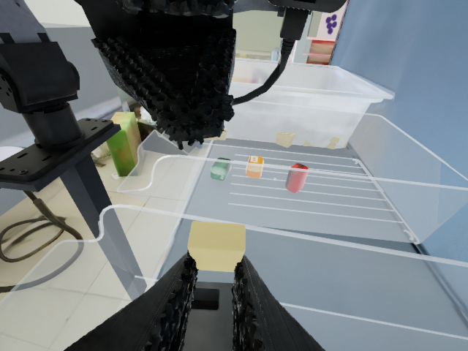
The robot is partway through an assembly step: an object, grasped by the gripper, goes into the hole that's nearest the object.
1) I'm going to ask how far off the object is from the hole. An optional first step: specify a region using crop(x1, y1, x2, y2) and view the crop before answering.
crop(140, 161, 330, 351)
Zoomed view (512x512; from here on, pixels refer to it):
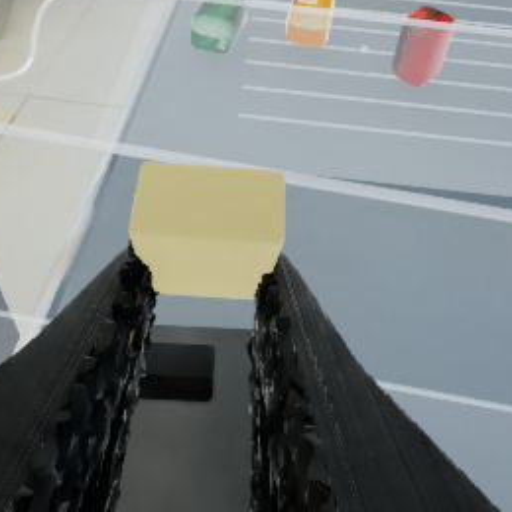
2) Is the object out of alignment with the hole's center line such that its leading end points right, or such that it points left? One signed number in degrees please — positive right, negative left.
1
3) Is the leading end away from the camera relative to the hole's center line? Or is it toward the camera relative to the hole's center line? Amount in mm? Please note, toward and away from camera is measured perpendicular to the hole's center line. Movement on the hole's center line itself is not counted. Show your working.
Leading end at [207, 266], hole at [167, 370]
Gap along the axis ≈ 52.9 mm
Pushed straight in, it lands at [207, 387]
Its miss has a component of 22.2 px toward the camera
Scale that way ≈ 4.45 px/mm
Offset = 22.2 / 4.45 = 5.0 mm
So: 5.0 mm toward
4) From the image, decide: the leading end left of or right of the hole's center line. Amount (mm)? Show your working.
Leading end at [207, 266], hole at [167, 370]
Gap along the axis ≈ 52.9 mm
Pushed straight in, it lands at [207, 387]
Its miss has a component of 39.8 px right
Scale that way ≈ 4.17 px/mm
Offset = 39.8 / 4.17 = 9.5 mm
So: 9.5 mm right
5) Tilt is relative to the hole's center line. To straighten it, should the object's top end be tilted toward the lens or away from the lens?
Away from the lens, 15 degrees.
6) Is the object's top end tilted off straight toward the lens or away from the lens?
Toward the lens, 15 degrees.
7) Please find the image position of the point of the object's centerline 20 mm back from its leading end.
[208, 229]
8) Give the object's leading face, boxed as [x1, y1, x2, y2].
[145, 232, 265, 301]
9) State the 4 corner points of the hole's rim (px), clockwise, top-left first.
[125, 341], [215, 345], [211, 402], [114, 397]
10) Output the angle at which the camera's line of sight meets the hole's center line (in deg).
23
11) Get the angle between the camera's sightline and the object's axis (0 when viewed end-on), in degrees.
15
